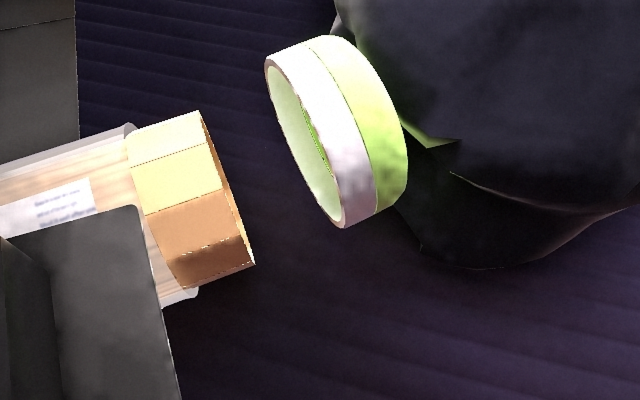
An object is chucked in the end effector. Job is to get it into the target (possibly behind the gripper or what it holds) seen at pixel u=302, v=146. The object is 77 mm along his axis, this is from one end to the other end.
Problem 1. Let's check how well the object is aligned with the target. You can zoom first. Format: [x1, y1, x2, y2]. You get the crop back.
[130, 0, 460, 330]
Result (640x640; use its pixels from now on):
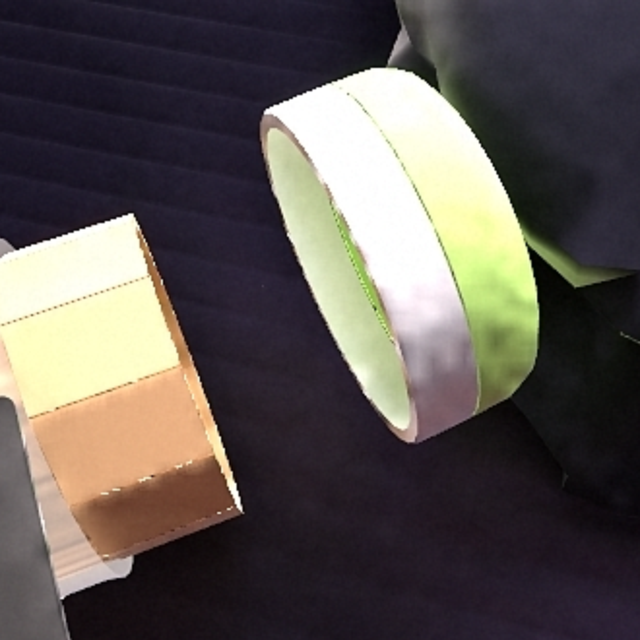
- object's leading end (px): [188, 365]
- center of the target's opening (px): [335, 284]
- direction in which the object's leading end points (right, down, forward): [0.93, -0.34, 0.14]
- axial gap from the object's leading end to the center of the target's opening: 0.0209 m
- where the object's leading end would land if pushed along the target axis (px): [339, 297]
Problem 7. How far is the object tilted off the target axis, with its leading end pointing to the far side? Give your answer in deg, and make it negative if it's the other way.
-1
